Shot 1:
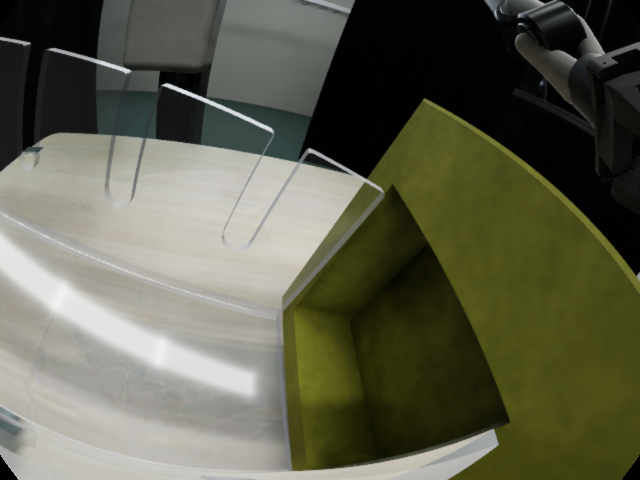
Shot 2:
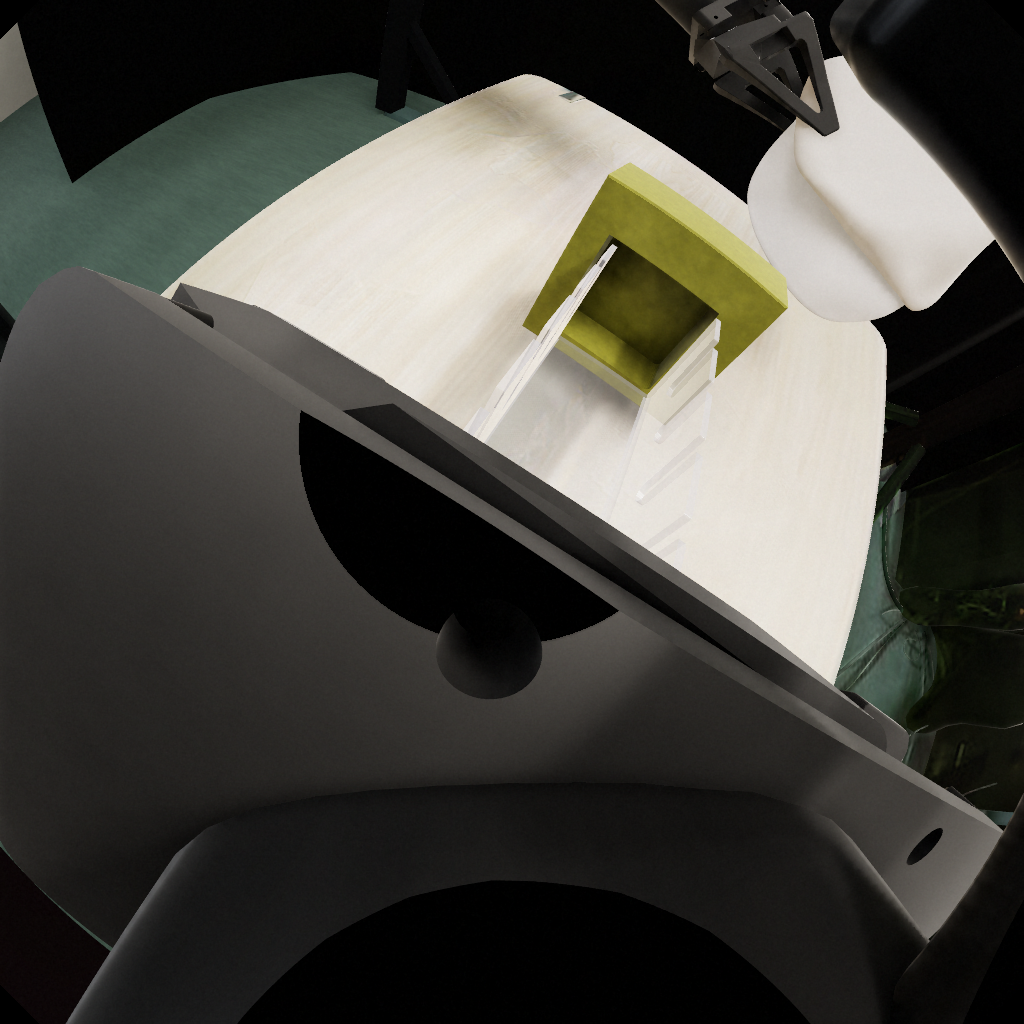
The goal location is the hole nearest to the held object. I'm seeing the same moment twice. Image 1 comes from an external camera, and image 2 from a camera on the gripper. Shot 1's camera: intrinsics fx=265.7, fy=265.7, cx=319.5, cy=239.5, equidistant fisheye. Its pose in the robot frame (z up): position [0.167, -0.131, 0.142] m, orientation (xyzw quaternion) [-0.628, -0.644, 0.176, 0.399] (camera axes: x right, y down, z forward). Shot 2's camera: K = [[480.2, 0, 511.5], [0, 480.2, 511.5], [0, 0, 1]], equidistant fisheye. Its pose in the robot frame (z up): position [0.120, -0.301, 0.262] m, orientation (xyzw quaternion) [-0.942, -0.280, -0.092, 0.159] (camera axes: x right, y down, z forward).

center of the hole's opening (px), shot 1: (351, 344)
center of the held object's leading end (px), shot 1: (335, 354)
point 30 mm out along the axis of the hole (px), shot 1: (249, 327)
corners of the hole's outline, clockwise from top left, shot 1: (392, 183), (510, 422), (307, 470), (293, 308)
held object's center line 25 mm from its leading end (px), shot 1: (247, 340)
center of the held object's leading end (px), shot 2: (633, 327)
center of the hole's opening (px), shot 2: (631, 318)
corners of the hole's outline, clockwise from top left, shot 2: (609, 234), (719, 313), (647, 391), (552, 325)
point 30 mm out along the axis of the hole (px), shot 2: (616, 343)
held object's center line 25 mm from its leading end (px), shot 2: (623, 347)
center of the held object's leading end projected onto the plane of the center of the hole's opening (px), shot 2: (635, 322)
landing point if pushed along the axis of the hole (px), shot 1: (352, 355)
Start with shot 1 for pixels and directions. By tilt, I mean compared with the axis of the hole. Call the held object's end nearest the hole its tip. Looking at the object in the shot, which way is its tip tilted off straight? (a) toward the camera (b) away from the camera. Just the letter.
b
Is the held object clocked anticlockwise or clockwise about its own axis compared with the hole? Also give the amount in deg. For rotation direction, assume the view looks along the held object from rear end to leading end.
0 deg
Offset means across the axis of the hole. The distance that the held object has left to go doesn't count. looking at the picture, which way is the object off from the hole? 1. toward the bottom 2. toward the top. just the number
1
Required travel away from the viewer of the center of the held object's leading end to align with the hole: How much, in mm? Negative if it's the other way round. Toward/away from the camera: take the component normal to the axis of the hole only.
1
